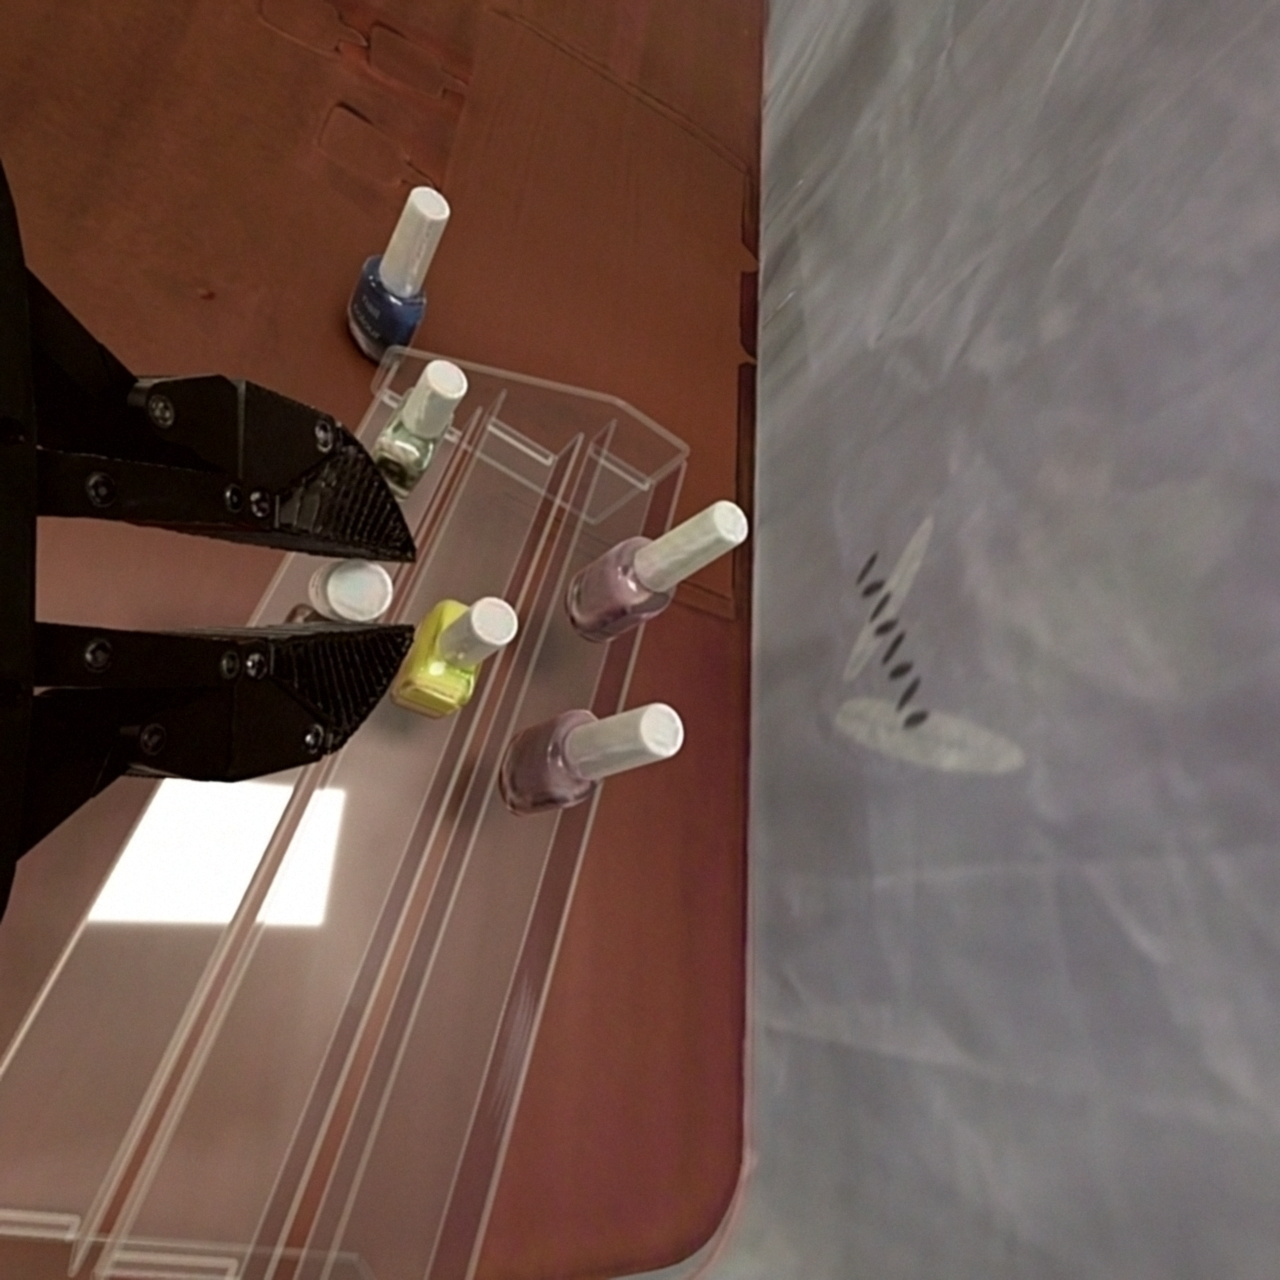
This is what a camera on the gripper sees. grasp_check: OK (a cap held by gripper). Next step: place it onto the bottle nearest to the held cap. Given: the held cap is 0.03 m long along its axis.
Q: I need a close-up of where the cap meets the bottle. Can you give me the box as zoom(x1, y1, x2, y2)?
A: zoom(240, 450, 480, 690)
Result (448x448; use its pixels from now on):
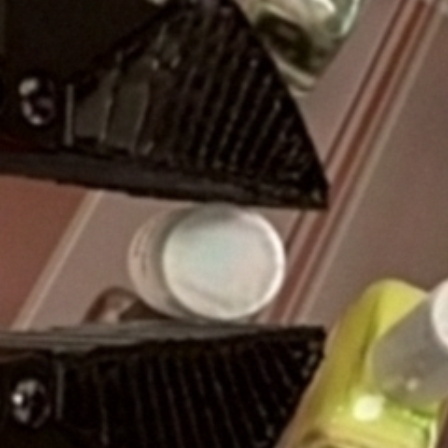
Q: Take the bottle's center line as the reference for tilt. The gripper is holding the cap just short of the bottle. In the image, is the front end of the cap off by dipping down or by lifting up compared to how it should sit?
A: up
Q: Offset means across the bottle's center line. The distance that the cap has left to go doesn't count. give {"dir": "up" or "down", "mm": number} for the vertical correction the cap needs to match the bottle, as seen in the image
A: {"dir": "down", "mm": 3}
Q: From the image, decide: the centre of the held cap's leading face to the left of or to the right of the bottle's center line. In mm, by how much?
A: Left, 1 mm
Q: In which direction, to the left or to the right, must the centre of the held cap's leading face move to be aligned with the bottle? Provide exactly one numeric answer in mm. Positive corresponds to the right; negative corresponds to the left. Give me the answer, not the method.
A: 1
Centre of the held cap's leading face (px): (187, 263)
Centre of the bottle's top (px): (156, 331)
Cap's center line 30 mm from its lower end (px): (223, 262)
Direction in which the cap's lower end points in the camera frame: [-0.52, -0.06, 0.85]
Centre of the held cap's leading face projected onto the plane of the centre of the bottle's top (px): (156, 310)
